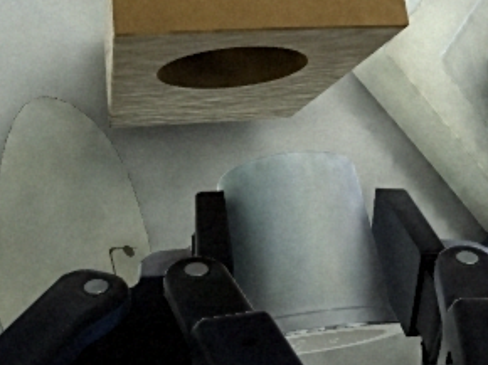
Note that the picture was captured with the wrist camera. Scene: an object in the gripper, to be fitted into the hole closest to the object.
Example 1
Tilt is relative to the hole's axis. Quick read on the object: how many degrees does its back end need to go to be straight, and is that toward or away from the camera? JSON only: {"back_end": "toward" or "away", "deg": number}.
{"back_end": "away", "deg": 15}
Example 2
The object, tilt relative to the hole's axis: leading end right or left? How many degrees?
Left, 2 deg
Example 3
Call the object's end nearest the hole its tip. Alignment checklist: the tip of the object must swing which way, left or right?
right
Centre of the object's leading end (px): (285, 177)
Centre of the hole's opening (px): (232, 69)
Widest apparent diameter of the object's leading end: 139 px
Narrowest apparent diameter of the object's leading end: 47 px
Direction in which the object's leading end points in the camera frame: [-0.09, -0.89, 0.45]
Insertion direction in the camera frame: [-0.09, -0.97, 0.21]
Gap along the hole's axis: 31.9 mm
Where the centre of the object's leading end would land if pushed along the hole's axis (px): (272, 61)
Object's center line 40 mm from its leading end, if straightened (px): (300, 326)
